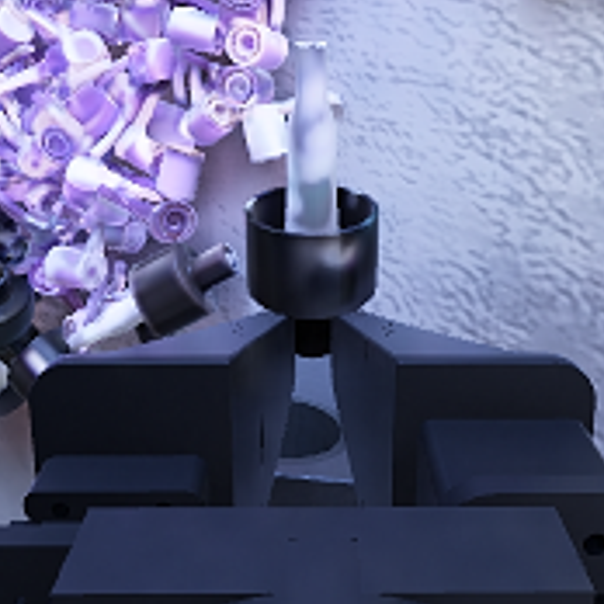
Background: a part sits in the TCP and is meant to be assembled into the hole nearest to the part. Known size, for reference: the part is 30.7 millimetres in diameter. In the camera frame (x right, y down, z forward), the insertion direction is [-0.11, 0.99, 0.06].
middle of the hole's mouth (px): (283,426)
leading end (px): (312,341)
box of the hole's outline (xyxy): [225, 399, 341, 458]
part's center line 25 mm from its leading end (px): (312,247)
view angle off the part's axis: 56 deg
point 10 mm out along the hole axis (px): (287,390)
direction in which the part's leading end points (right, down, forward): [0.00, 0.96, 0.29]
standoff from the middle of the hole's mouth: 30.0 mm
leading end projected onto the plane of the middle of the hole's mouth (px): (299,460)
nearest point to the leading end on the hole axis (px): (295,317)
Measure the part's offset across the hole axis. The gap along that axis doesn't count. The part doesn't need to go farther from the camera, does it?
Yes, it does.
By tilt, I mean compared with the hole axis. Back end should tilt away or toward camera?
away
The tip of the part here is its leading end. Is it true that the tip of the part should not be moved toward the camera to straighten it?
No
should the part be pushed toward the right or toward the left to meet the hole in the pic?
toward the left
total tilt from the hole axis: 15 deg
